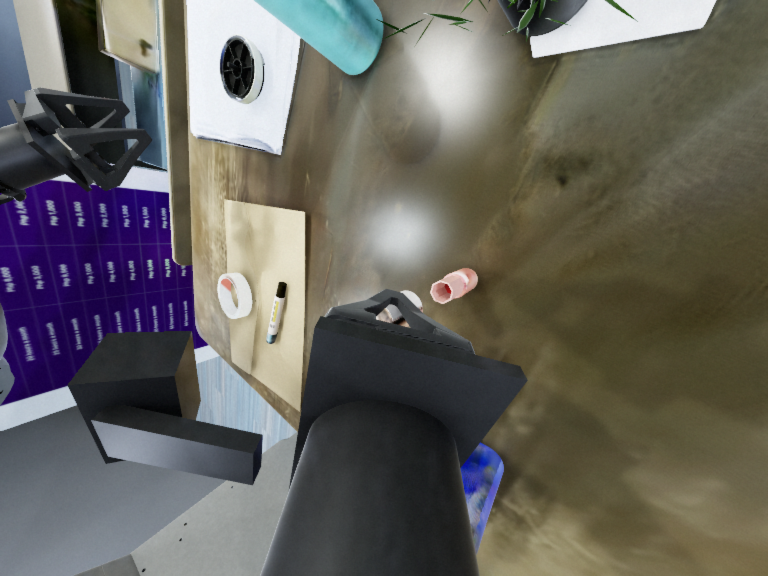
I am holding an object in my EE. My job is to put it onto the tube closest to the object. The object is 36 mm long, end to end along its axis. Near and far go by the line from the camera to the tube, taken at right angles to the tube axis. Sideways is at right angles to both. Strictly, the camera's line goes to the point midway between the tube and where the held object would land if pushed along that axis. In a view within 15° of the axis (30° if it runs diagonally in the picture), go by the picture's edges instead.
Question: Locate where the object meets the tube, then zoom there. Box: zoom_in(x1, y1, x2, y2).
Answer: zoom_in(360, 230, 480, 350)
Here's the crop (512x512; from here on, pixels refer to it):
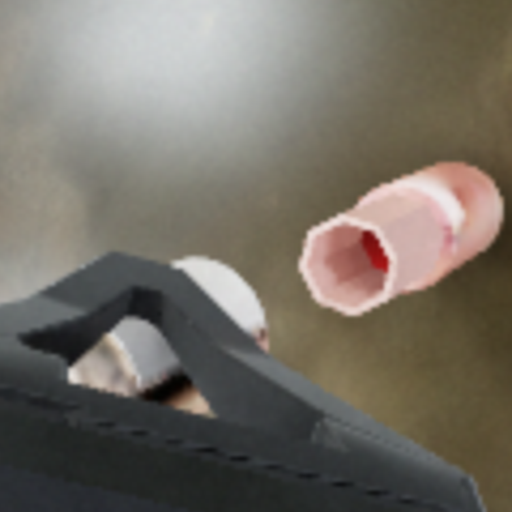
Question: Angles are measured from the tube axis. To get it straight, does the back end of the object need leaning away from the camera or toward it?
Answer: Toward the camera
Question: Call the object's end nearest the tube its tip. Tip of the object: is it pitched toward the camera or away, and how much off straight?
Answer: Toward, 9°
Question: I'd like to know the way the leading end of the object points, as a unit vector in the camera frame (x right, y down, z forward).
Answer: [0.65, -0.22, 0.73]
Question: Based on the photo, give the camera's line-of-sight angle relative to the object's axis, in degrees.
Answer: 40
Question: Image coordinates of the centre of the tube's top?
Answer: [347, 265]
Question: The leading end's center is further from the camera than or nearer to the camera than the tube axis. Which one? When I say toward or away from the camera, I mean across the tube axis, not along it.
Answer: Further
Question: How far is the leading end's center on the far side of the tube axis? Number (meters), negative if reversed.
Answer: 0.0140
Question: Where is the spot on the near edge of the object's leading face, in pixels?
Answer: [259, 300]
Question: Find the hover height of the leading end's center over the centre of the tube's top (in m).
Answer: 0.0358
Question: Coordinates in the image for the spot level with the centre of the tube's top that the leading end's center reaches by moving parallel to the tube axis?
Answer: [288, 286]
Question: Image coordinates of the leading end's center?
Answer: [208, 326]
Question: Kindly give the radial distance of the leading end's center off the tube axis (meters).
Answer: 0.0141
